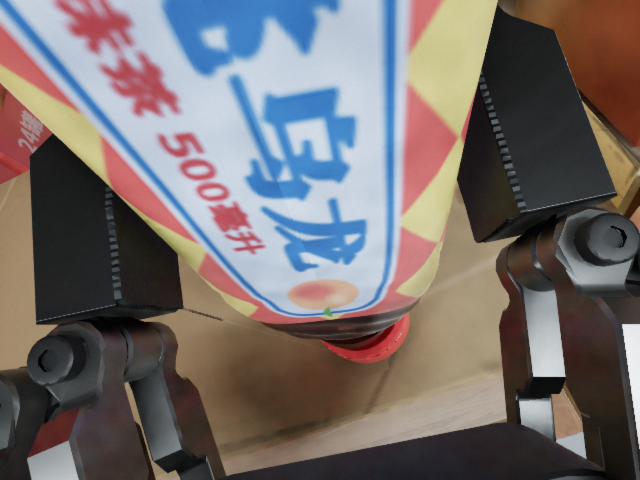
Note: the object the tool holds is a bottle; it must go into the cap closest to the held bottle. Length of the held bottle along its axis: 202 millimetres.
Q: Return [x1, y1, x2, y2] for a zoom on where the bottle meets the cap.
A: [100, 60, 460, 420]
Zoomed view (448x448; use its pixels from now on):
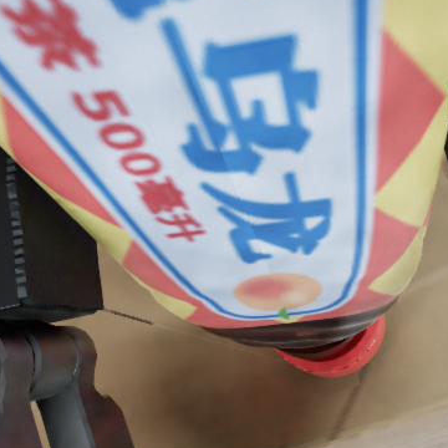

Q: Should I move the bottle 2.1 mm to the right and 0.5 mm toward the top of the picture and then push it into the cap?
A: Not yet. Swing the bottle's top 10 degrees to the left and 3 degrees toward the bottom of the picture, pivoting on its leading end. Then make that move, and push it straight in.

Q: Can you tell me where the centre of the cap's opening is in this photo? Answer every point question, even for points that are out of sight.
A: [319, 309]

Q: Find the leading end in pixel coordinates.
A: [309, 307]

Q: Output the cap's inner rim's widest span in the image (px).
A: 103

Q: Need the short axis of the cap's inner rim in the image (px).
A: 96

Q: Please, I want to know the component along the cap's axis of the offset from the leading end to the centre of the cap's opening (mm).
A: 4.8

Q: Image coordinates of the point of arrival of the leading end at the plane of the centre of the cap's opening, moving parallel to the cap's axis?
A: [313, 311]

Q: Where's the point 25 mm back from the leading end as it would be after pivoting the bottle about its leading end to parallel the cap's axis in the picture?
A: [285, 282]

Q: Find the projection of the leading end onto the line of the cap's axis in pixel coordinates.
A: [316, 305]
